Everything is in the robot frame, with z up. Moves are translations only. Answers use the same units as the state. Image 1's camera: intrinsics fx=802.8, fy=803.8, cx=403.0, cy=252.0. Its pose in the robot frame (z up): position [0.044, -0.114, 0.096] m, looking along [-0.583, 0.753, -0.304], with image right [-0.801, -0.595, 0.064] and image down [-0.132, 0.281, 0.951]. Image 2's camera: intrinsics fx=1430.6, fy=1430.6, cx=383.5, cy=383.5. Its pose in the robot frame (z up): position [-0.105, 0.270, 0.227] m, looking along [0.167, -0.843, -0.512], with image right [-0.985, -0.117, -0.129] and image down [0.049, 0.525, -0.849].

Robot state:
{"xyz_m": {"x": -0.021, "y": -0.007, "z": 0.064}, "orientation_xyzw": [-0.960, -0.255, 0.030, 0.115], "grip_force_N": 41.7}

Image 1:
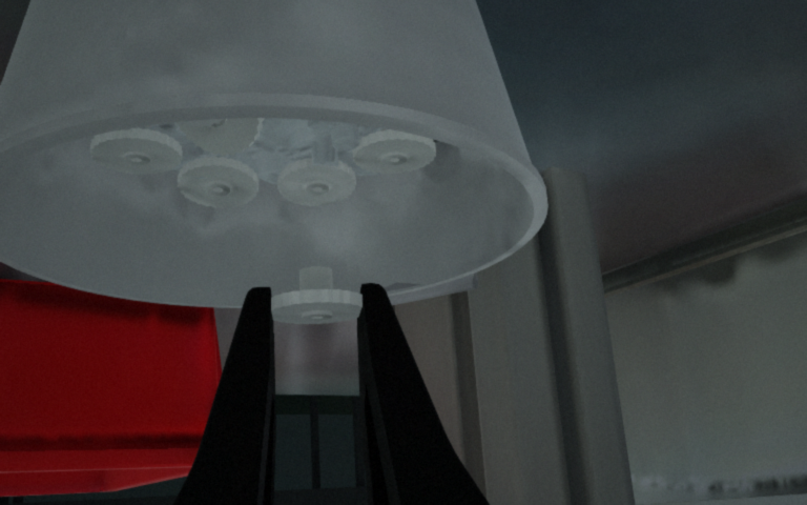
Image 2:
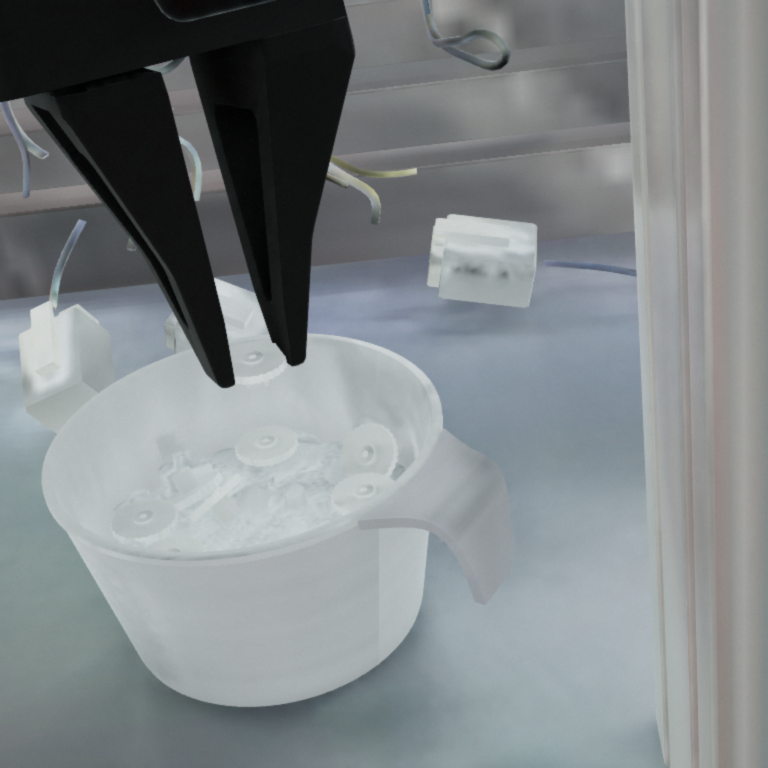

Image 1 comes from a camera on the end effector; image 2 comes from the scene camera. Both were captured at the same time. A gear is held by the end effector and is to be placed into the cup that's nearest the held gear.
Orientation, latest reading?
[-0.960, -0.255, 0.030, 0.115]
